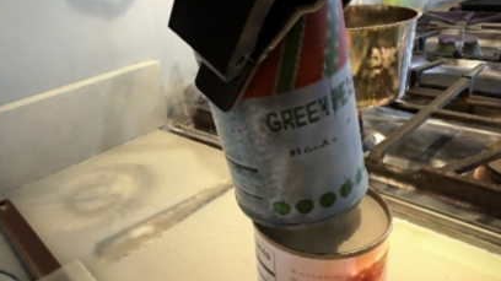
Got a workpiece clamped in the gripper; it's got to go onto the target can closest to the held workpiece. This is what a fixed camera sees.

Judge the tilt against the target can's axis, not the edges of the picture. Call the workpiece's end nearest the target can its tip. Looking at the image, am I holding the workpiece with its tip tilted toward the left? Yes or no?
No
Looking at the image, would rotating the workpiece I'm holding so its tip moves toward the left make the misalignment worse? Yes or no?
No
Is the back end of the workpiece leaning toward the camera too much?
Yes
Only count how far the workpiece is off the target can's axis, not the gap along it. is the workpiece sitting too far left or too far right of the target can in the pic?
too far left
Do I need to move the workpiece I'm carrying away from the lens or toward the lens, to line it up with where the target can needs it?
I need to move it toward the lens.
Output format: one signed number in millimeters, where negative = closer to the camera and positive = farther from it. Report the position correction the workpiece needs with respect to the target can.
-12.0
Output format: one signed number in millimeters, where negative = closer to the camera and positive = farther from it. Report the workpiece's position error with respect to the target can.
12.0
